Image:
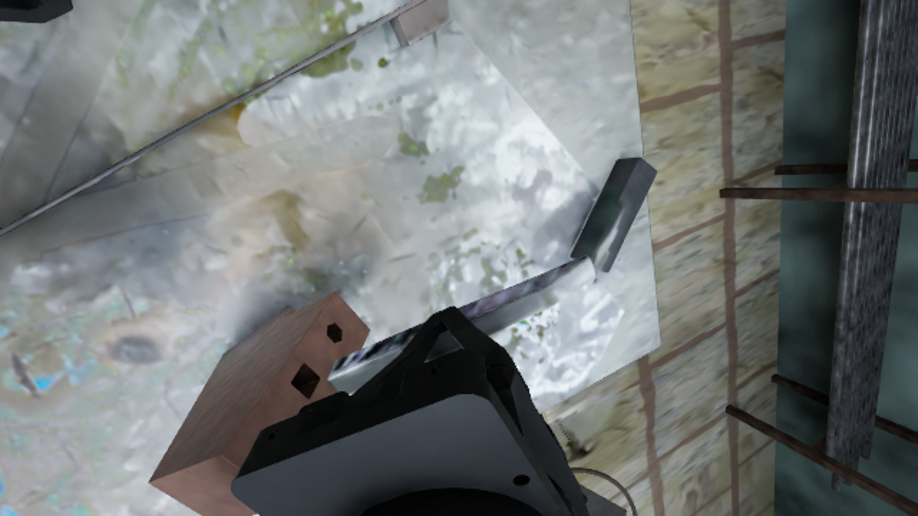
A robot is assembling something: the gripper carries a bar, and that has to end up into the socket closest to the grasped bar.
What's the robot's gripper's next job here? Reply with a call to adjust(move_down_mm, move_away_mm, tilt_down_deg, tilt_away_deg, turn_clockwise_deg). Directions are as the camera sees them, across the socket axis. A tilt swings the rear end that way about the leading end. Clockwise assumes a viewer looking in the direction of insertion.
adjust(-6.2, 9.2, 0, -8, 0)

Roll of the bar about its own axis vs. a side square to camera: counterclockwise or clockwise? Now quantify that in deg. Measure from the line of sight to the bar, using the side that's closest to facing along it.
34.2° counterclockwise

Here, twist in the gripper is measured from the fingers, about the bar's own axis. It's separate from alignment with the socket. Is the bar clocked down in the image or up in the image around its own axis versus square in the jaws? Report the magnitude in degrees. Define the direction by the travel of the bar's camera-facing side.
0.1° up
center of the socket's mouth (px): [306, 380]
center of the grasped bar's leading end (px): [338, 378]
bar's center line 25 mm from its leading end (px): [376, 362]
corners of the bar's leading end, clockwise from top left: [334, 359], [349, 377], [342, 398], [325, 380]
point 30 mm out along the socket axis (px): [342, 364]
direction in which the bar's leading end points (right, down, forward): [-0.89, 0.42, 0.19]
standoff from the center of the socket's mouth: 0.0322 m
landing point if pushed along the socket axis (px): [297, 395]
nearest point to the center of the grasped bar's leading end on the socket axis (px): [345, 363]
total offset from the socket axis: 0.0111 m
